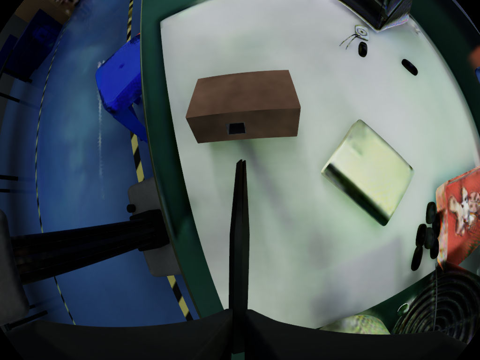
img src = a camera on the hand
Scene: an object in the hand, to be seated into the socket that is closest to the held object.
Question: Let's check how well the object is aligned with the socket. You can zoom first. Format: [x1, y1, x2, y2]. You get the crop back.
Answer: [140, 60, 300, 220]
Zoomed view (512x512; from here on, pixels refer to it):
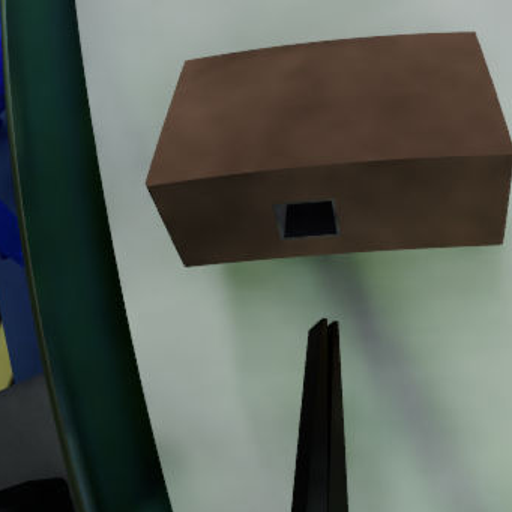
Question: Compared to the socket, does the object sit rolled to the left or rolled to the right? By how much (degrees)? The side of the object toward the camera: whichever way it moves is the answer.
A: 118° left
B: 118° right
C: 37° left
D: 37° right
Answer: D
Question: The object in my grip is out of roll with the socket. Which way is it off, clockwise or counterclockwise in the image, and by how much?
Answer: Clockwise, by 37°.
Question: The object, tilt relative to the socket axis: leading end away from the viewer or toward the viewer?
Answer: Toward
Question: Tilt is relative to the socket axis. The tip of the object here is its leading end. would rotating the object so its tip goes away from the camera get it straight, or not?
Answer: yes
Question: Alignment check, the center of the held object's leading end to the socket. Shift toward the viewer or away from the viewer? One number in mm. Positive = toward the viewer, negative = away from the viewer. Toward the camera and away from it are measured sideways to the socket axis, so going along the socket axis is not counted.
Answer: -3.8
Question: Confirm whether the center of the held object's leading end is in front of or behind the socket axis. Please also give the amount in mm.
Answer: 3.8 mm in front
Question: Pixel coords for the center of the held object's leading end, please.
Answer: (323, 325)
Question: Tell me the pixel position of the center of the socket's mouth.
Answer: (306, 220)
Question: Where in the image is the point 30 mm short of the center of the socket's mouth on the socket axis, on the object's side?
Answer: (301, 352)
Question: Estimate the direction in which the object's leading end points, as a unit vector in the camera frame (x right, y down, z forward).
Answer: [0.02, -0.91, 0.41]
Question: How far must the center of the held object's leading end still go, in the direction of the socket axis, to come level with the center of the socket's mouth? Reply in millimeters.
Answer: 27.2 mm
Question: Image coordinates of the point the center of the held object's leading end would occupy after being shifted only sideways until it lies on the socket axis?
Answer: (301, 338)
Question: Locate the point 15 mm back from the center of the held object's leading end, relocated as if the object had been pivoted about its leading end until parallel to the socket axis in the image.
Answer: (321, 409)
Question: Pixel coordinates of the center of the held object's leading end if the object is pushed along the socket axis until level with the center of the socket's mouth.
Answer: (325, 206)
